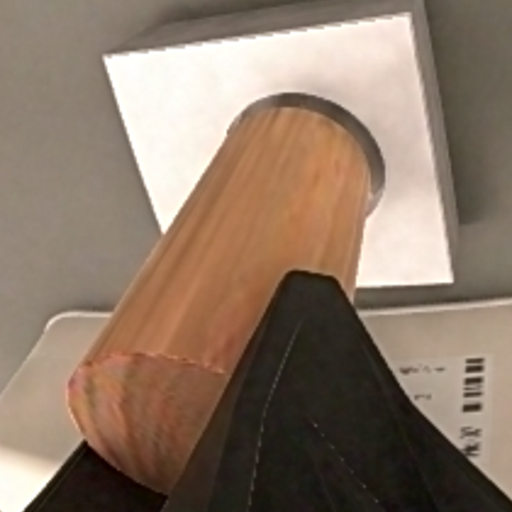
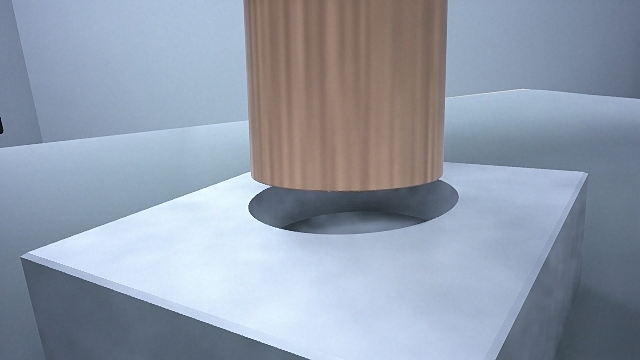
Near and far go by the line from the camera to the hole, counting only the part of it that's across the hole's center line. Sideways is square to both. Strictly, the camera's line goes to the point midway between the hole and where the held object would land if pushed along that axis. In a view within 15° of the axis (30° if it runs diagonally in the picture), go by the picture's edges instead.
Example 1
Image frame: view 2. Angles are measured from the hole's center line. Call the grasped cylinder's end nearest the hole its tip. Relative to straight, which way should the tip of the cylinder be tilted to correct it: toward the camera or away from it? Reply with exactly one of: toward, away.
away

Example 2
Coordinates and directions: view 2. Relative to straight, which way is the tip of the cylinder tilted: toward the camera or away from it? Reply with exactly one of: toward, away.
toward

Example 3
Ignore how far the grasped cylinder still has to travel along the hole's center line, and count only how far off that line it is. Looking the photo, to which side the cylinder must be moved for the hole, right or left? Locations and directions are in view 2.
Right

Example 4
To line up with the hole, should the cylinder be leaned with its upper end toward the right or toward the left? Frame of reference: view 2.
Its upper end should be leaned toward the left.
